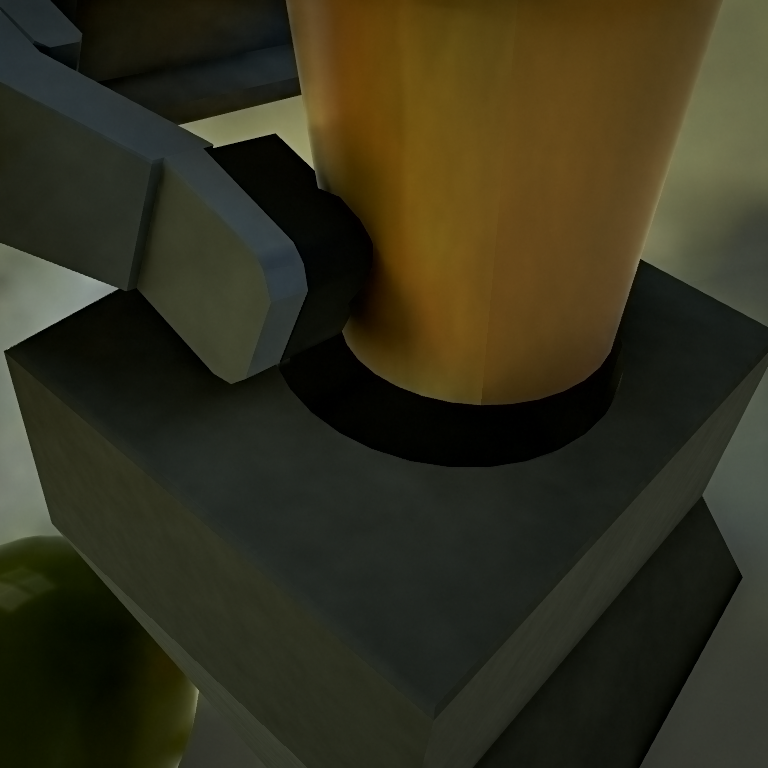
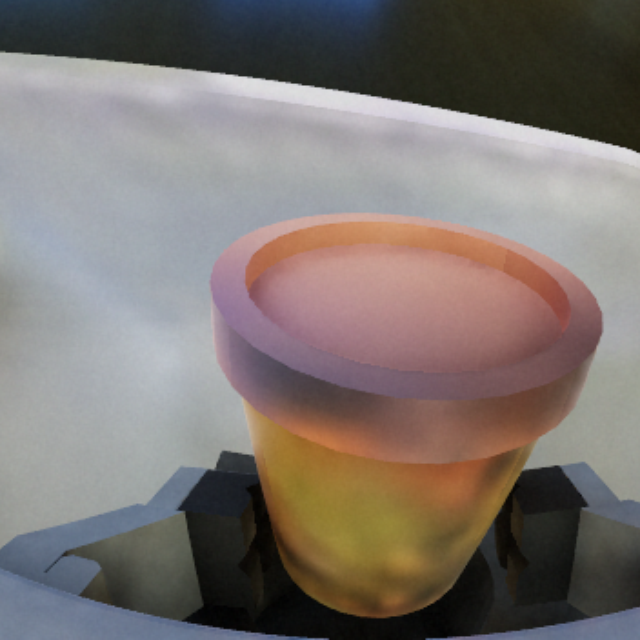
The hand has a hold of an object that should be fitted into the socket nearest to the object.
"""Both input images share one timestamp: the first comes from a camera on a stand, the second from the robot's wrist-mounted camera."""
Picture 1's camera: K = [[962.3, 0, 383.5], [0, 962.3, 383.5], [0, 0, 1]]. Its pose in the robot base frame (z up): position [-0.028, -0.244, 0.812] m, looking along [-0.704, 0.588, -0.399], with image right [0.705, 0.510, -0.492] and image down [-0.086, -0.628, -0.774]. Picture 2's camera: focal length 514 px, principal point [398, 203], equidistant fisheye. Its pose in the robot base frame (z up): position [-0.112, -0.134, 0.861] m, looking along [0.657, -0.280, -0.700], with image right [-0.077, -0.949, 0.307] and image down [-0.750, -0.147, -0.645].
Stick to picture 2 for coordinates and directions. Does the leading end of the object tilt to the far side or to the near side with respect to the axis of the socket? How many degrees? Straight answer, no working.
7° to the far side
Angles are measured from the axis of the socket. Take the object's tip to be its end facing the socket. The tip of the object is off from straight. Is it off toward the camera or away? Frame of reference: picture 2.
away
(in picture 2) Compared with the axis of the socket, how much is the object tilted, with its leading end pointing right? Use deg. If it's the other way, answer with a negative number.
1
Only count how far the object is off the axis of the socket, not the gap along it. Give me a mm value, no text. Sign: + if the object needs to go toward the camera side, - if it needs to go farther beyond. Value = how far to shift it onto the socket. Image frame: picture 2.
4
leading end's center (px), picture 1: [476, 316]
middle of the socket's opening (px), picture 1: [447, 330]
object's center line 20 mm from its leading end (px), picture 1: [487, 172]
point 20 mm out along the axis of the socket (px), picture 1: [468, 205]
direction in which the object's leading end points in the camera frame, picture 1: [0.00, 0.77, 0.63]
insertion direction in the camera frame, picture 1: [-0.08, 0.70, 0.71]
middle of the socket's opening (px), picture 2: [367, 572]
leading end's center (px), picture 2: [372, 538]
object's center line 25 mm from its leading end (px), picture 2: [386, 446]
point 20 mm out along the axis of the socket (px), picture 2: [380, 498]
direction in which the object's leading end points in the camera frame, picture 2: [-0.11, 0.95, 0.29]
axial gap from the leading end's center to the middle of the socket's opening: 5 mm
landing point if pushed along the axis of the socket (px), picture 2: [369, 556]
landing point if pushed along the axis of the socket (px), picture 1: [470, 347]
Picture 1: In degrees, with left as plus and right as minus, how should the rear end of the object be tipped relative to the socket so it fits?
-5°
